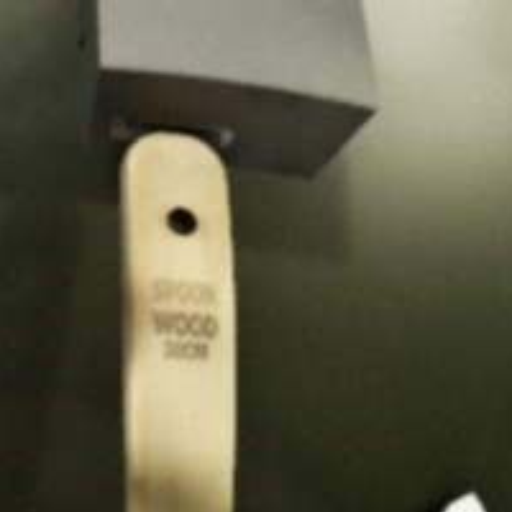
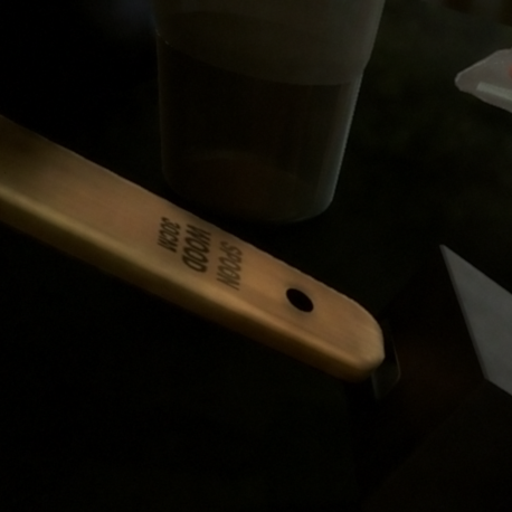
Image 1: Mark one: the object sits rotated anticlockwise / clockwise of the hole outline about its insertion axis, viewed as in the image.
clockwise
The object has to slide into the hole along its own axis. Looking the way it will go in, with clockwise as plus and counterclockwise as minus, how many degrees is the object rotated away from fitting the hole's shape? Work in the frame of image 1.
+8°
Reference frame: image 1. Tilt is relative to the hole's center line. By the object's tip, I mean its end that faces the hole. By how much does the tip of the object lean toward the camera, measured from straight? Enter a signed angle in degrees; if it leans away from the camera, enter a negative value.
4°
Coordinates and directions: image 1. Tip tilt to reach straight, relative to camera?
4° away from the camera.
